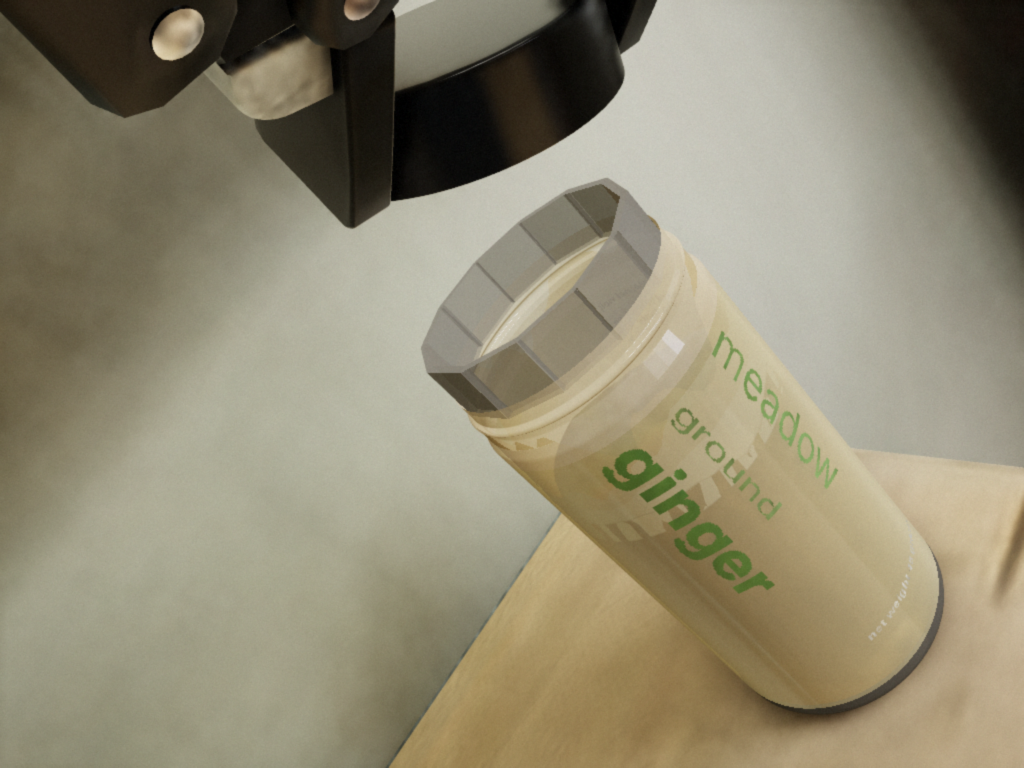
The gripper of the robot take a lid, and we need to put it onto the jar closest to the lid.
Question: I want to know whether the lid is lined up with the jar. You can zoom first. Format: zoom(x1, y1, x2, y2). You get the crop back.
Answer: zoom(200, 0, 800, 600)
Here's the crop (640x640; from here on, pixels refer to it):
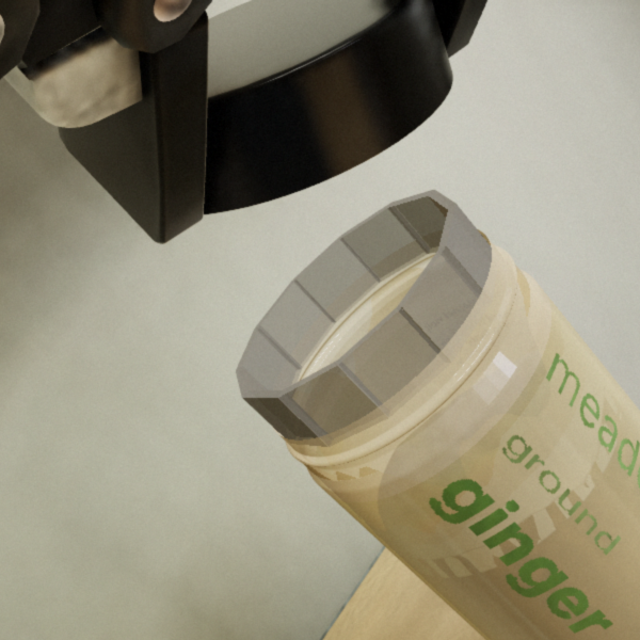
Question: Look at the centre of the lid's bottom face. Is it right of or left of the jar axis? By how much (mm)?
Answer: right, 10.7 mm
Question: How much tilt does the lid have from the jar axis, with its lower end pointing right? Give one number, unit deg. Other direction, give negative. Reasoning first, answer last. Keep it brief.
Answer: Lower end at (291, 129)
10 mm back along its center line: (266, 63)
If it were straight, that would be at (244, 75)
The difference has a component of 24.0 px right
At about 7.2 px/mm, that's 24.0 / 7.2 = 3.3 mm
Its upper end leans asin(3.3 / 10) = 19° that way, so its lower end points left
Answer: -19
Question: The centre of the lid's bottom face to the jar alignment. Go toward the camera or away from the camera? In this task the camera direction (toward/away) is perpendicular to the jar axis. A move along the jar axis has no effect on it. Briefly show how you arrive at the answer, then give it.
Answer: Lower end at (291, 129), jar at (339, 292)
Gap along the axis ≈ 20.8 mm
Pushed straight on, it lands at (380, 232)
Its miss has a component of 16.1 px away from the camera
Scale that way ≈ 2.13 px/mm
Offset = 16.1 / 2.13 = 7.6 mm
Answer: toward
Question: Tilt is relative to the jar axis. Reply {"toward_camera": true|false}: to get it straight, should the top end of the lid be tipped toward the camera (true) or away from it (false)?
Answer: {"toward_camera": false}
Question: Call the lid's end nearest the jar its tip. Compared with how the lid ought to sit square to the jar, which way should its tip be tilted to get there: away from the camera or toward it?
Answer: Toward it
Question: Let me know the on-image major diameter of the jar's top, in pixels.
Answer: 283 px
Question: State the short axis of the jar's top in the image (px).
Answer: 95 px
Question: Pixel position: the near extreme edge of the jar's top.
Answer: (372, 336)
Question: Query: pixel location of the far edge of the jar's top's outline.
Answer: (314, 258)
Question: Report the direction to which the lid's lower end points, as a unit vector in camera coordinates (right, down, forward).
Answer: [0.33, 0.76, 0.56]
